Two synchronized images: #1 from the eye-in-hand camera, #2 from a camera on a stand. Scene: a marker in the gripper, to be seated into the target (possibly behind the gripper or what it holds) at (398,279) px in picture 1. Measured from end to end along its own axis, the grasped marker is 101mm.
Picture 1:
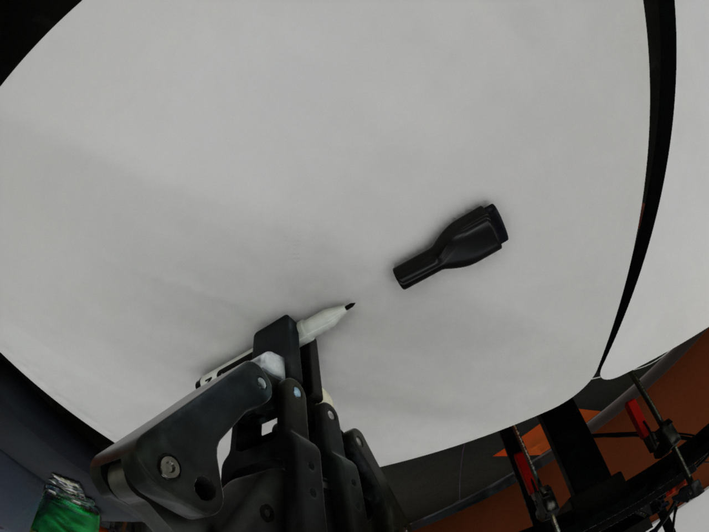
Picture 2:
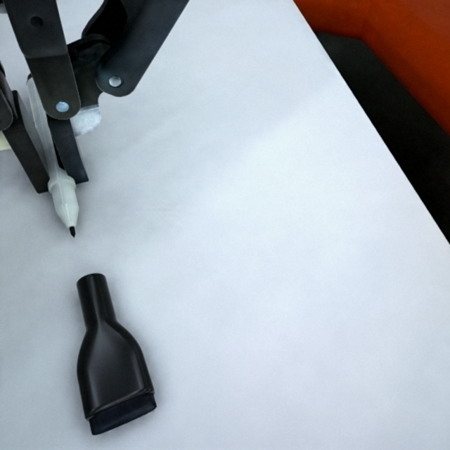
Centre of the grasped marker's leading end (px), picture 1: (355, 302)
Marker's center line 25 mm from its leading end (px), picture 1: (309, 329)
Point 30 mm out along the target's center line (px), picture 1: (337, 311)
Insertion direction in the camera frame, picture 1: [0.84, -0.48, -0.25]
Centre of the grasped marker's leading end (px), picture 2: (74, 238)
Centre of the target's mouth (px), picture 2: (91, 280)
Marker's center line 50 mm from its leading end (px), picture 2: (52, 147)
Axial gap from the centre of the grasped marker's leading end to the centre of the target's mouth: 21.9 mm
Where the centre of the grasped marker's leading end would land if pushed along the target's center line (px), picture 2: (85, 286)
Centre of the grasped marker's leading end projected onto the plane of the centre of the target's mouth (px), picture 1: (400, 278)
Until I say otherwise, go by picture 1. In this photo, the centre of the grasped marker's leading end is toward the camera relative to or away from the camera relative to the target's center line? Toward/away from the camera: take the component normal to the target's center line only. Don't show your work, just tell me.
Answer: Away
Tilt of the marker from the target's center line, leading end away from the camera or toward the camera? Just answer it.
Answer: Away
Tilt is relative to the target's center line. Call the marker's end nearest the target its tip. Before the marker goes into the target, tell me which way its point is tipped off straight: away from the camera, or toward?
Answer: Away
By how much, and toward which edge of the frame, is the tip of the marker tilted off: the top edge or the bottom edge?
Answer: 2° toward the top edge
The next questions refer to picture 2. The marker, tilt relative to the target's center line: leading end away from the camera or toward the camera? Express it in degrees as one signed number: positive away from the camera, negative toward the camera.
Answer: +3
